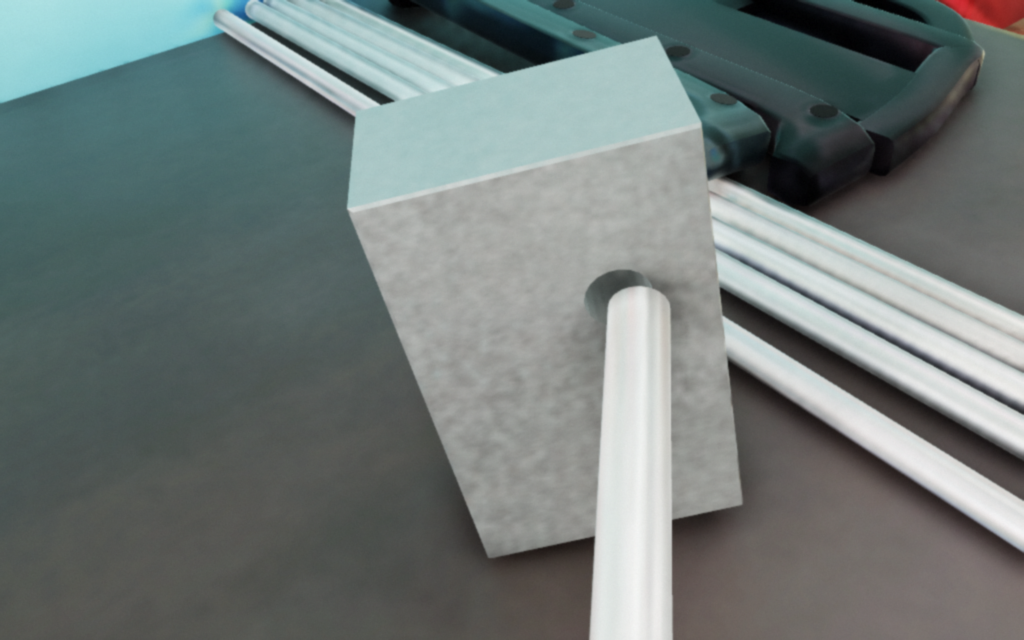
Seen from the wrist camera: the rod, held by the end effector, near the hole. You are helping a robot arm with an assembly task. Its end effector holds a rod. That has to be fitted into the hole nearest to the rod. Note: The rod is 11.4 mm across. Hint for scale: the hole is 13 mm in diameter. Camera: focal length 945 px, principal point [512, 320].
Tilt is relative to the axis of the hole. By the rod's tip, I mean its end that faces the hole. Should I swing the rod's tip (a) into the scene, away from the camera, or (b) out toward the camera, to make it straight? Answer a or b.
a
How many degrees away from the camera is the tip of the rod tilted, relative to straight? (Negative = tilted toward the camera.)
-4.3°
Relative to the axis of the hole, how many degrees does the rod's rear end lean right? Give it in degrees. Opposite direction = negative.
-13.0
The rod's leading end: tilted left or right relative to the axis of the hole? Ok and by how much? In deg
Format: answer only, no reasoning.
13.0 deg right
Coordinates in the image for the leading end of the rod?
[638, 307]
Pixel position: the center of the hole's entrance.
[618, 297]
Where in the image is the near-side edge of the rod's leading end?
[632, 286]
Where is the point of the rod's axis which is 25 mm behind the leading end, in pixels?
[636, 414]
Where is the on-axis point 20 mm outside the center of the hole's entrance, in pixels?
[638, 368]
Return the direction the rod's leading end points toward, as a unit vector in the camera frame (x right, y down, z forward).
[0.11, -0.73, 0.68]
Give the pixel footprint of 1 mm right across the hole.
5.3
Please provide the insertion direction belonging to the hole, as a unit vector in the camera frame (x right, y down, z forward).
[-0.09, -0.63, 0.77]
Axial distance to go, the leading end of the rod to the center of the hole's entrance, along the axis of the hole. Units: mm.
3.7 mm
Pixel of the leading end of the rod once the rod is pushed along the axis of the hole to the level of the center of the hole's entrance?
[635, 295]
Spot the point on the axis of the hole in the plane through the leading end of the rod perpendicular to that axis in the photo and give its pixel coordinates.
[622, 309]
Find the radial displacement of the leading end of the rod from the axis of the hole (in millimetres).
3.2
